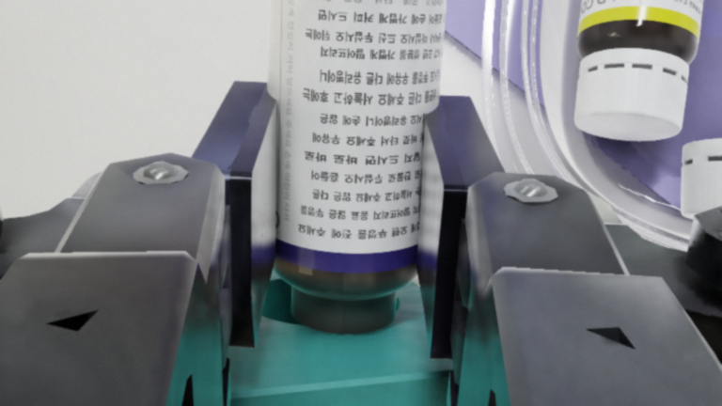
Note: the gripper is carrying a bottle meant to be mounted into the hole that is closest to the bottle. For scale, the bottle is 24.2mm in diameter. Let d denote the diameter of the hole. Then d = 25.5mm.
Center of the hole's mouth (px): (321, 298)
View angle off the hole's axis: 71°
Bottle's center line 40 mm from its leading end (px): (355, 46)
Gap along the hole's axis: 0.9 mm
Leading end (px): (343, 311)
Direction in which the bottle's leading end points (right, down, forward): [-0.05, 0.96, 0.27]
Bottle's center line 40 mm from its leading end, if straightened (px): (356, 45)

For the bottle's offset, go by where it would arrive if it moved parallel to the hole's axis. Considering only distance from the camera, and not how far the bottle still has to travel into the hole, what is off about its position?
It is too close to the camera
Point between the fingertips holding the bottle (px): (351, 152)
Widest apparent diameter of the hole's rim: 156 px
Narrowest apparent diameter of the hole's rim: 50 px
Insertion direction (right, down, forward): [-0.05, 0.98, 0.20]
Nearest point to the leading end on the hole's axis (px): (322, 293)
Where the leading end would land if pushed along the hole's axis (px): (343, 316)

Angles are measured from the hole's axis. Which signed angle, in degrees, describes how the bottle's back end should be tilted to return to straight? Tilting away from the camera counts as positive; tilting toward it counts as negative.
+5°

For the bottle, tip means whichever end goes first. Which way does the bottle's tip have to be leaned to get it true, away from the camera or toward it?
Toward
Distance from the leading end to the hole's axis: 8.8 mm
